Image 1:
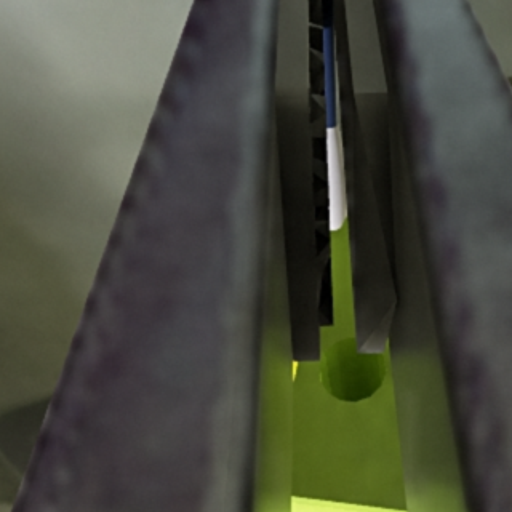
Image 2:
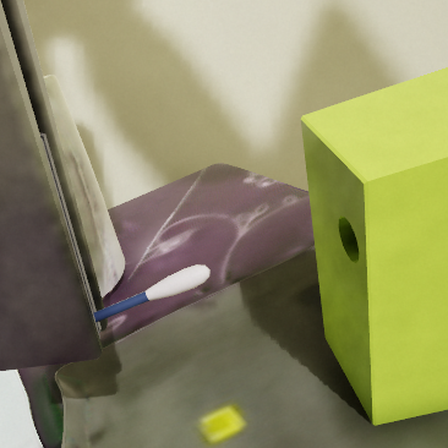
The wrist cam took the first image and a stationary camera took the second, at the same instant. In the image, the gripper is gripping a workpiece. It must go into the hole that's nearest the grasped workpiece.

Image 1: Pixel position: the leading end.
(332,228)
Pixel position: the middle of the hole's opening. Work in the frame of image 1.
(352,368)
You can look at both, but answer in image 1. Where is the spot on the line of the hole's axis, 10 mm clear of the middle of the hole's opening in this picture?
(345,318)
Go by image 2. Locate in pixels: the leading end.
(209,269)
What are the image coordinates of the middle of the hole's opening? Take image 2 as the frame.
(348,239)
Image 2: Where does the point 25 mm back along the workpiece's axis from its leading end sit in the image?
(109,311)
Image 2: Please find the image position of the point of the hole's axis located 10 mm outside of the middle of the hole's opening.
(299,253)
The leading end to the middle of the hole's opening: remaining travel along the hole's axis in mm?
28.7 mm
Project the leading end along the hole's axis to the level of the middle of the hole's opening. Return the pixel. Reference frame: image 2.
(346,230)
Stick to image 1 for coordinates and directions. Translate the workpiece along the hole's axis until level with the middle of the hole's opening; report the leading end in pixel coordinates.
(353,382)
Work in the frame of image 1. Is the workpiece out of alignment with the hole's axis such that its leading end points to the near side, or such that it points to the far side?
near side
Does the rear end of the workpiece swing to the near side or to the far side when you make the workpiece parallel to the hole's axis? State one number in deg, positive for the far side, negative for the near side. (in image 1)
-10
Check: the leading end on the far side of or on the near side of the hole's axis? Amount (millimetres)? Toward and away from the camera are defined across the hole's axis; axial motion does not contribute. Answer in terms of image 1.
near side, 2.2 mm
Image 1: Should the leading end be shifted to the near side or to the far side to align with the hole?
far side
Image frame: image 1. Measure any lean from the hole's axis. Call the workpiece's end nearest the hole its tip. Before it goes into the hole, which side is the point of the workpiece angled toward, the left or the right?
It's angled toward the left.
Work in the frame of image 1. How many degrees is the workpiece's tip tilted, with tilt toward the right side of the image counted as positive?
-6°
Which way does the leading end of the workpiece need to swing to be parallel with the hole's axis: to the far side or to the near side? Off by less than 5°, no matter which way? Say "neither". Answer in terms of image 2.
far side
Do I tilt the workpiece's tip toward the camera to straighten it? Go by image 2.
No.
